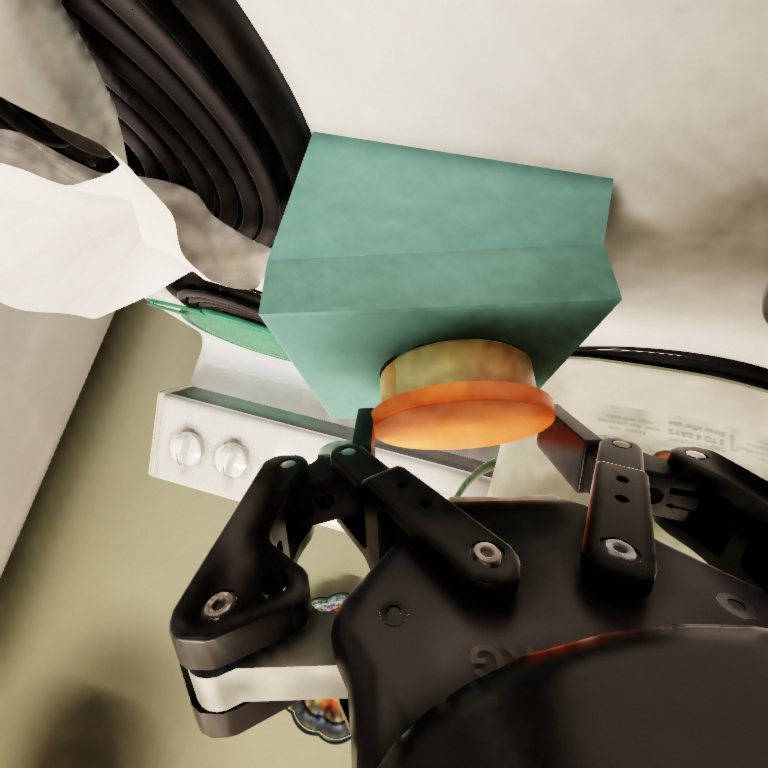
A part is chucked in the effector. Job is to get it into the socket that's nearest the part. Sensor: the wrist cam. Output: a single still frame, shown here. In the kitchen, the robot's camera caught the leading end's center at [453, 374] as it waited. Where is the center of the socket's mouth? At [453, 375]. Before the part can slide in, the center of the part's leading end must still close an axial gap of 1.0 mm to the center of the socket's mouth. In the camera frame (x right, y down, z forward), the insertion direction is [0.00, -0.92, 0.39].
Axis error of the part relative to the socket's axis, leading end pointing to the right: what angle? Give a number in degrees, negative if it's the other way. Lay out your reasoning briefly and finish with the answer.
Leading end at [453, 374]
20 mm back along its center line: [457, 414]
If it were straight, that would be at [456, 414]
The difference has a component of 0.9 px to the right
At about 2.28 px/mm, that's 0.9 / 2.28 = 0.4 mm
Its tail end leans asin(0.4 / 20) = 1° that way, so its leading end points to the left
So: -1
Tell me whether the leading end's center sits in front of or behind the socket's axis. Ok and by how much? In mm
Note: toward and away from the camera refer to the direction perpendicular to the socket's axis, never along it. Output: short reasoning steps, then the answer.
Leading end at [453, 374], socket at [453, 375]
Gap along the axis ≈ 1.0 mm
Pushed straight in, it lands at [452, 372]
Its miss has a component of 3.1 px toward the viewer
Scale that way ≈ 0.86 px/mm
Offset = 3.1 / 0.86 = 3.6 mm
So: in front, 3.6 mm
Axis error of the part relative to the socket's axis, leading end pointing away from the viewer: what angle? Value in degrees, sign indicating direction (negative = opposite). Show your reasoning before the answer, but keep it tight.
If it were straight, the part would be seen about 66° from end-on
It's seen about 66° from end-on
Its tail end leans 66 - 66 = 0°
So: 0
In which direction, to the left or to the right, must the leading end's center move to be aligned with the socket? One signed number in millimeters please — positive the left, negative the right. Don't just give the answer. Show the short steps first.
Leading end at [453, 374], socket at [453, 375]
Gap along the axis ≈ 1.0 mm
Pushed straight in, it lands at [452, 372]
Its miss has a component of 0.0 px to the left
Scale that way ≈ 2.14 px/mm
Offset = 0.0 / 2.14 = 0.0 mm
So: 0.0
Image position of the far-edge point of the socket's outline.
[455, 400]
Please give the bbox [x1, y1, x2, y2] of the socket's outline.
[379, 337, 532, 400]
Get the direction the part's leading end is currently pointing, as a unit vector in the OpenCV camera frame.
[-0.02, -0.92, 0.39]
